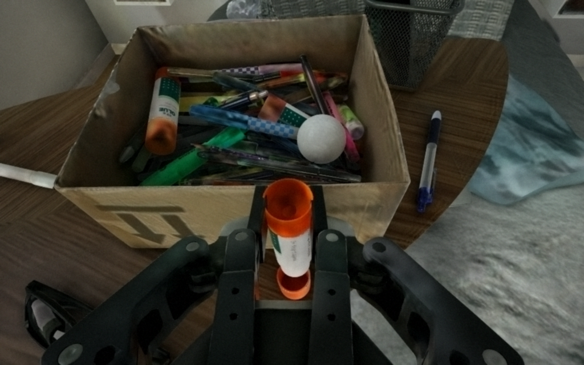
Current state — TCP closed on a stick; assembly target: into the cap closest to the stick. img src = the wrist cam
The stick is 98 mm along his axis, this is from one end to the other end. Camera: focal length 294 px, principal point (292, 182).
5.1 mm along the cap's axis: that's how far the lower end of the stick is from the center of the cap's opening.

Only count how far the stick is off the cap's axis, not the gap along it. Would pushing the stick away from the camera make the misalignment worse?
Yes

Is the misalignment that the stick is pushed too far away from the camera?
Yes

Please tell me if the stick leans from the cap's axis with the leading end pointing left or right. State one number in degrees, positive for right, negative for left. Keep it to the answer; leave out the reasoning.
-1

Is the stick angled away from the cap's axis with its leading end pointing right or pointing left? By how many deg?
left, 1°

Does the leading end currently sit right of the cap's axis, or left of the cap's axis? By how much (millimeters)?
right, 3 mm

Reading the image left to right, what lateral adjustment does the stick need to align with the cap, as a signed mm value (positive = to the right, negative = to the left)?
-3 mm
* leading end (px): (294, 262)
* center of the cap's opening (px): (293, 275)
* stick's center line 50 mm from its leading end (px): (292, 236)
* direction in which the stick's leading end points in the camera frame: [0.05, 0.55, 0.83]
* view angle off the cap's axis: 17°
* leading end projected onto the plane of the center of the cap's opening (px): (295, 264)
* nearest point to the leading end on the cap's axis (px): (293, 273)
